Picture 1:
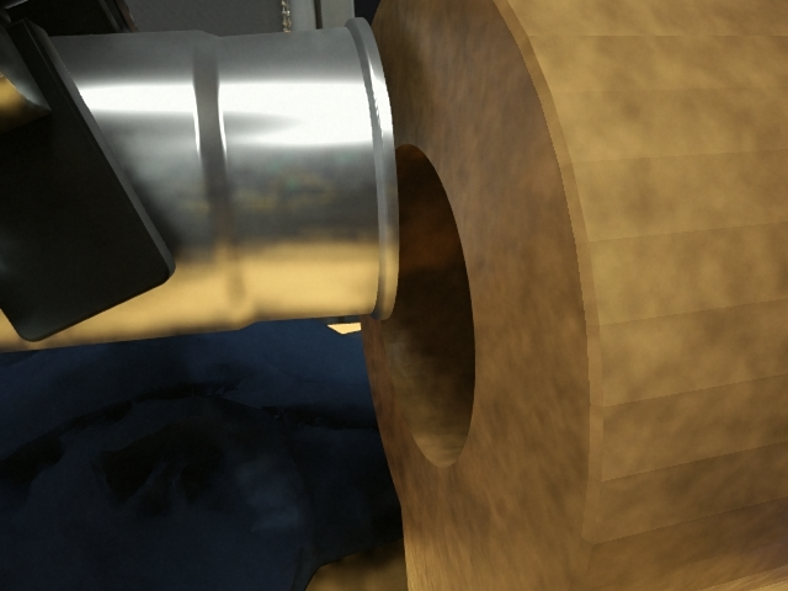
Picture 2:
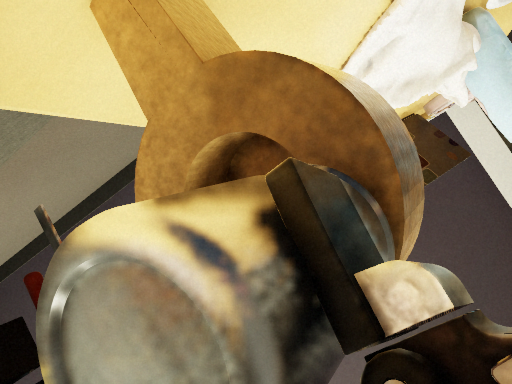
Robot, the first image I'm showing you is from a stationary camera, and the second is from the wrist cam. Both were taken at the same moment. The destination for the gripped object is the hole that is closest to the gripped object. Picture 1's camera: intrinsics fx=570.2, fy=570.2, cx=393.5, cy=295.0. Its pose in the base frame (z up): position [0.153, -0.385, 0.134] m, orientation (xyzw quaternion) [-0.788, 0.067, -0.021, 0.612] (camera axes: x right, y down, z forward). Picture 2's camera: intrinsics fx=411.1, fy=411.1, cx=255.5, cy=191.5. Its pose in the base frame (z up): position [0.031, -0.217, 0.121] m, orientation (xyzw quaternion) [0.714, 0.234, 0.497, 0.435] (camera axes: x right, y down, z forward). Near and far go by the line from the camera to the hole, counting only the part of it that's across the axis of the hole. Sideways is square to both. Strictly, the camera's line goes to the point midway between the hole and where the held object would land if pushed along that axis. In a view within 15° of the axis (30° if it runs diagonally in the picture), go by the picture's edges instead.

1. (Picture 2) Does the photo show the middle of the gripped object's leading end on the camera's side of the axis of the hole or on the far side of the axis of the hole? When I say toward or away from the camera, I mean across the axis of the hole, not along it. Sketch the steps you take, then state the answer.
Picture 2: leading end at [306, 248], hole at [244, 210]
Picture 1: leading end at [368, 176], hole at [412, 306]
Let g be the gap along the axis, d the offset away from picture 2's camera, and s the offset downward in picture 2
s ≈ 22.2 mm
In picture 2 it looks -15.0 mm out along the axis: 0.56 g + 0.82 d - 0.11 s = -15.0
In picture 1 it looks 5.7 mm out along the axis: 0.96 g - 0.26 d - 0.09 s = 5.7
Solving: g = 3.3 mm, d = -17.5 mm
Final answer: Camera's side
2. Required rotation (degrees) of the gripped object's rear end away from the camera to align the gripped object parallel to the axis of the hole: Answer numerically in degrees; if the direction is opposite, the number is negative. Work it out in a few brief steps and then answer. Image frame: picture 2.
If it were straight, the gripped object would be seen about 29° from end-on
It's seen about 25° from end-on
Its rear end leans 29 - 25 = 4° towards the camera, so its leading end points away from the camera
Final answer: 4
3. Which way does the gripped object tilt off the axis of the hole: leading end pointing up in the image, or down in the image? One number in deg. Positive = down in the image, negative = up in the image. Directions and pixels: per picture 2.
1
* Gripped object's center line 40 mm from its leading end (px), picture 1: [160, 193]
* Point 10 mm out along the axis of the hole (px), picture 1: [360, 312]
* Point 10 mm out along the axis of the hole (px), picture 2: [229, 216]
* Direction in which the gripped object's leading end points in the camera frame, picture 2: [0.45, -0.11, 0.88]
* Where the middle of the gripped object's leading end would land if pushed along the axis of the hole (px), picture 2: [310, 245]
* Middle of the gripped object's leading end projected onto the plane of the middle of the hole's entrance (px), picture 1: [384, 175]
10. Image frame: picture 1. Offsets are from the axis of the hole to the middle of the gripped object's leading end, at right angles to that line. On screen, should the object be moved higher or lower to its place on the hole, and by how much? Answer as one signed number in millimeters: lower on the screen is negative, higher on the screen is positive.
-25.5 mm
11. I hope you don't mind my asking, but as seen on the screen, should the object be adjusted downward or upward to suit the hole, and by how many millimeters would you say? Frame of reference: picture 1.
Downward, 25.5 mm
